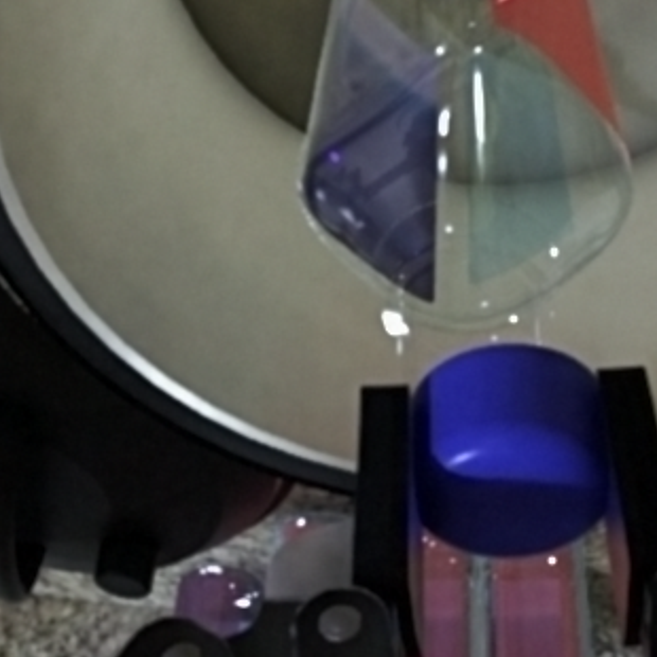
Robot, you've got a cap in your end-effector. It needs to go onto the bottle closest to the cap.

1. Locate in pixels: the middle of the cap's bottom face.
(508, 413)
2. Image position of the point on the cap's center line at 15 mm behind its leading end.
(511, 485)
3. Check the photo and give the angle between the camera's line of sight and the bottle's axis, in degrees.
50
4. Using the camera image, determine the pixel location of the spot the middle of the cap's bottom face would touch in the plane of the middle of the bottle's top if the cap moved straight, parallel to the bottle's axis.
(504, 335)
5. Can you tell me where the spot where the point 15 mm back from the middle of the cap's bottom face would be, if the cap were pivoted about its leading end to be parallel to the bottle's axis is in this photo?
(512, 491)
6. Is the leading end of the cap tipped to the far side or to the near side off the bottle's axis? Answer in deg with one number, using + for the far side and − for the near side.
6
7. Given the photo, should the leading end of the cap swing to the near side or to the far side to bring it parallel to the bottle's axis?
near side
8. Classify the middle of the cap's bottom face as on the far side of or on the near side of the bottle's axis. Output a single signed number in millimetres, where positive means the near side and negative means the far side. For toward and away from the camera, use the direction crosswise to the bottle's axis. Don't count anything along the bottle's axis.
8
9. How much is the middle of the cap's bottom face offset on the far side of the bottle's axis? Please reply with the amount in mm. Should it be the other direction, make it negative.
-8
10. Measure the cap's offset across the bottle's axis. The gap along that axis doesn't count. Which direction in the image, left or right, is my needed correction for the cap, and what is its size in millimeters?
Left, 6 mm
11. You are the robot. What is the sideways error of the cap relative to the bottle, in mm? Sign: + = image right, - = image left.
+6 mm
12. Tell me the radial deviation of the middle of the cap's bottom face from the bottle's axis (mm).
10
